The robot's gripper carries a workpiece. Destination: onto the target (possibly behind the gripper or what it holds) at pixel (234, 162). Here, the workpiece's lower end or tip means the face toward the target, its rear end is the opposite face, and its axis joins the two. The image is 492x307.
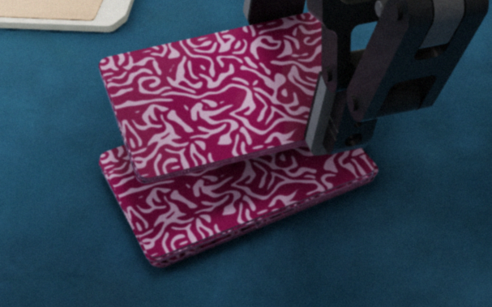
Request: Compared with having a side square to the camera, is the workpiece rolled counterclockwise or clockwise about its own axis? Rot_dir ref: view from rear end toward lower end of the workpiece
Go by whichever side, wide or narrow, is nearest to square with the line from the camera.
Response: counterclockwise
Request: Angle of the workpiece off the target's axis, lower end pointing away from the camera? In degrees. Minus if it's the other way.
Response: +8
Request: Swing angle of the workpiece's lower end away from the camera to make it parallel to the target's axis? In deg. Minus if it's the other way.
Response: -8
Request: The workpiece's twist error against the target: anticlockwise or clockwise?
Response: The twist error is clockwise.
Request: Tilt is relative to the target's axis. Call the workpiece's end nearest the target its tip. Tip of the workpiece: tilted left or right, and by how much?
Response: Left by 7°
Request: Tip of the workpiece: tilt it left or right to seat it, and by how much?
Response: Right by 7°
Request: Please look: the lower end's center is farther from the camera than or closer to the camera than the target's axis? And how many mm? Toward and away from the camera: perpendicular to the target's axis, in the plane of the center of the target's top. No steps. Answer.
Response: farther, 15 mm
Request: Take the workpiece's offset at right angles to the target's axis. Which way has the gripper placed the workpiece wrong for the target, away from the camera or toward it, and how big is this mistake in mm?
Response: Away from the camera, 15 mm.
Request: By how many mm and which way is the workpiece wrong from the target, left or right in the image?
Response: 3 mm right
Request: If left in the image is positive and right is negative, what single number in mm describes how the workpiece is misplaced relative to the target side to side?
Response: -3 mm
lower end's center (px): (234,96)
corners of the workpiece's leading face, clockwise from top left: (97,65), (318,17), (376,128), (139,186)
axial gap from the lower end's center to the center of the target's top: 19 mm
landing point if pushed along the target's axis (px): (239,133)
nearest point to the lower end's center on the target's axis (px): (228,125)
